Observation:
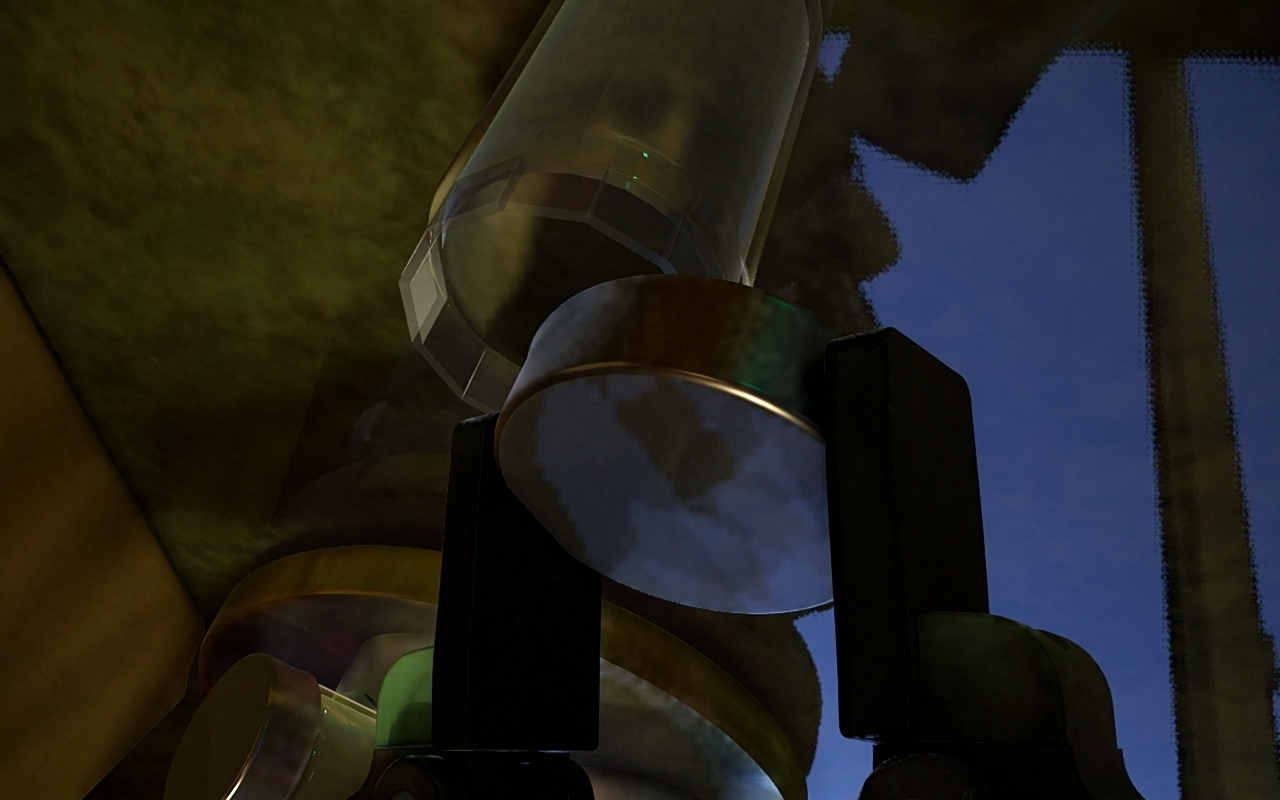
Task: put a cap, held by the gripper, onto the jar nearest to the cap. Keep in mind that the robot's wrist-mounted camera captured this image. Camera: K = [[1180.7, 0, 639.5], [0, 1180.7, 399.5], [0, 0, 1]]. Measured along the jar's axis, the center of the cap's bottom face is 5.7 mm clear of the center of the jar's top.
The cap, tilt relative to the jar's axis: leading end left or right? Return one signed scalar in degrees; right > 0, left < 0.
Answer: 2
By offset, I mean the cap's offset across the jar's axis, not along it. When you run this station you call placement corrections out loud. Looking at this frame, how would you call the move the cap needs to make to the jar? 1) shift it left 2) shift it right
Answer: 1
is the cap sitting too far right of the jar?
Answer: yes
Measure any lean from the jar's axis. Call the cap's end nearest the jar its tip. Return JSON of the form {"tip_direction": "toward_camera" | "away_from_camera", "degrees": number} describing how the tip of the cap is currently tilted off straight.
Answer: {"tip_direction": "toward_camera", "degrees": 6}
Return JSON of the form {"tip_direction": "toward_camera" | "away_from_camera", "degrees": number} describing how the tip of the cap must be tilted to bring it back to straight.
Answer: {"tip_direction": "away_from_camera", "degrees": 6}
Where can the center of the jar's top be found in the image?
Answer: (554, 336)
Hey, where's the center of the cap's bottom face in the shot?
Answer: (712, 417)
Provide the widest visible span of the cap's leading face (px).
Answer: 394 px
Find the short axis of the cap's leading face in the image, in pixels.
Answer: 242 px
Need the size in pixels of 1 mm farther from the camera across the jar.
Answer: 5.9
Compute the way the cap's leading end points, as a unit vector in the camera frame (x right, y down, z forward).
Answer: [0.30, -0.75, 0.60]
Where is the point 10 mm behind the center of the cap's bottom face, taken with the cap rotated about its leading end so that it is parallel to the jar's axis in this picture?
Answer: (694, 482)
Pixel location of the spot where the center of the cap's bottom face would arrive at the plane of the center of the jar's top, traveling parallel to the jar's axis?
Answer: (722, 382)
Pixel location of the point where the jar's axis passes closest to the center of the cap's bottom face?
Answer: (539, 369)
